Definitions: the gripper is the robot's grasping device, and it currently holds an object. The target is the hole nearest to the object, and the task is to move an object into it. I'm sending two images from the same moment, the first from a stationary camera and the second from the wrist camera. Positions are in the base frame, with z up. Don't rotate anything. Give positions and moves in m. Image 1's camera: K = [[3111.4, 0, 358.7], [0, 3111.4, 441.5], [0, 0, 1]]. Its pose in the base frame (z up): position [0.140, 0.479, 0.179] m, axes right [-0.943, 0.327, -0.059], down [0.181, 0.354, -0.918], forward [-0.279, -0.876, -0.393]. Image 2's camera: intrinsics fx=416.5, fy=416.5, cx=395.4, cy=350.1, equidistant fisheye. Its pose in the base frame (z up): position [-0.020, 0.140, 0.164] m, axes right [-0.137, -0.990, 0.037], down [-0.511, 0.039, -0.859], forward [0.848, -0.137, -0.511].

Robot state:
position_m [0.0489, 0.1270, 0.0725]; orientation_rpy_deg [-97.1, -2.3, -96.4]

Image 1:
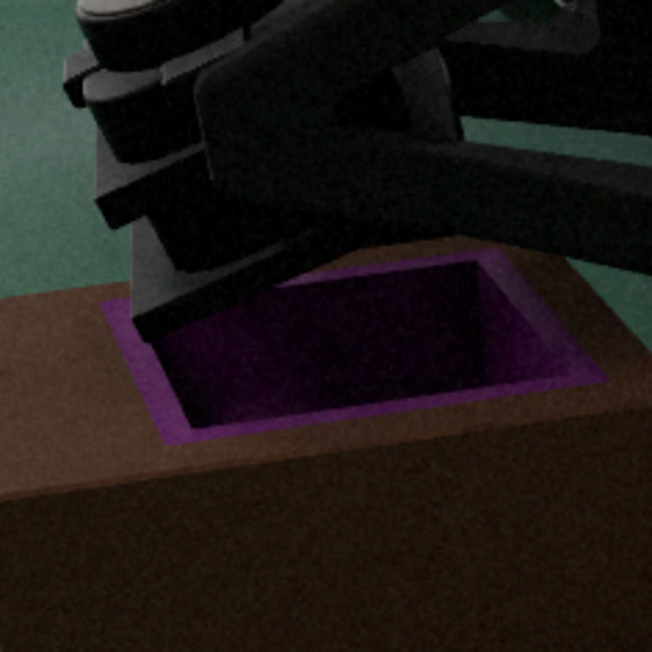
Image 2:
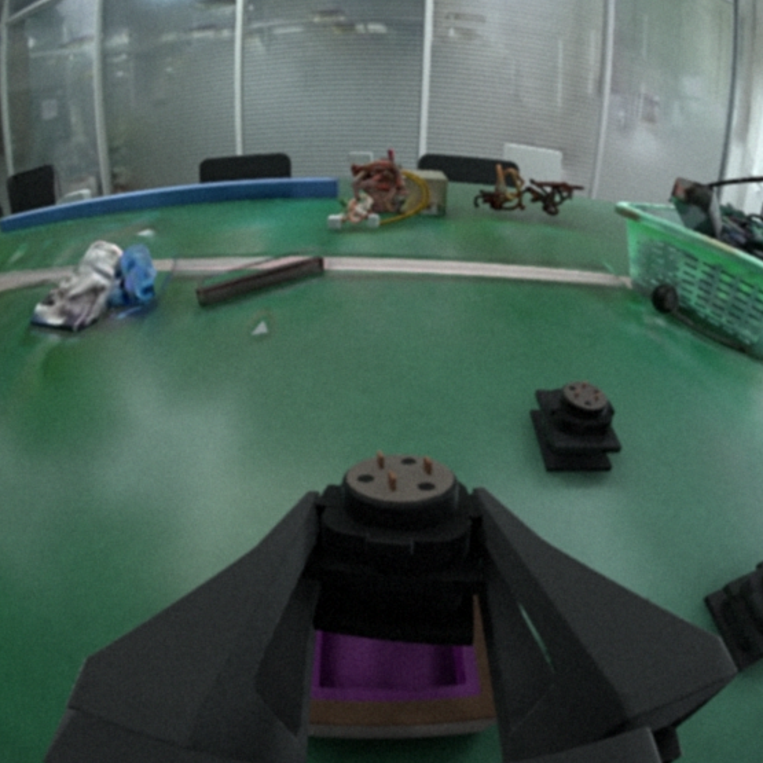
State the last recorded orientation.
[-97.1, -2.3, -96.4]
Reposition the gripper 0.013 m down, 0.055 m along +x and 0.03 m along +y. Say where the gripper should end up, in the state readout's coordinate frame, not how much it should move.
[0.1039, 0.1570, 0.0595]
